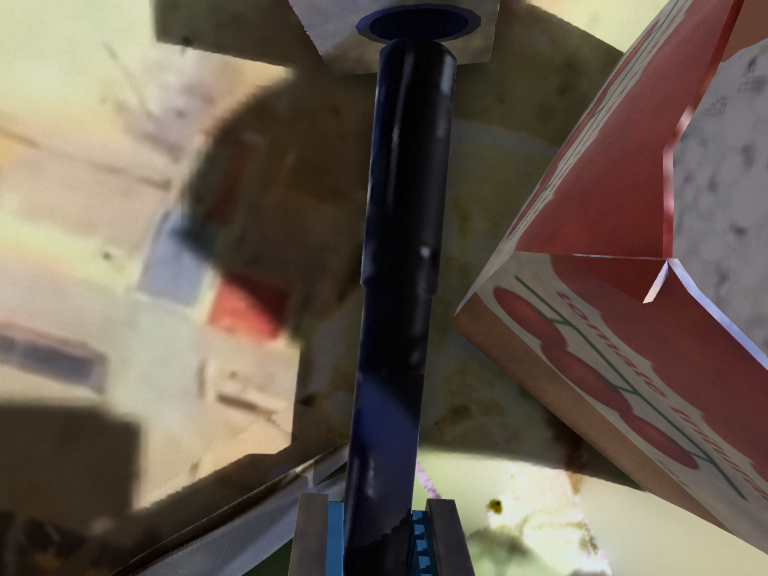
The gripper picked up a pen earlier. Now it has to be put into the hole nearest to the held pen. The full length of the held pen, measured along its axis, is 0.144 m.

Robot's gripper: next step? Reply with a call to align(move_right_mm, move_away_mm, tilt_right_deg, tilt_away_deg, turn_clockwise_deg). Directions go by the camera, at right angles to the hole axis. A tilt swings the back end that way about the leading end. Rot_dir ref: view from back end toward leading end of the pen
align(0.2, -6.4, 8, 1, 0)
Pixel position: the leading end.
[418, 46]
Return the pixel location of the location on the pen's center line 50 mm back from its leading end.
[396, 284]
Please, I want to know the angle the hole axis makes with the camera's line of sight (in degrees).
67°
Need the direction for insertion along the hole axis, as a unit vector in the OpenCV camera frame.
[-0.05, -1.00, -0.01]
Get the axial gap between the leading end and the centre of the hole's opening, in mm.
1.6 mm
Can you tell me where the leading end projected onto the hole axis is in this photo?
[419, 33]
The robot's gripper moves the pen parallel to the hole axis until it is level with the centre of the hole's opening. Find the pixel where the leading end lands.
[418, 39]
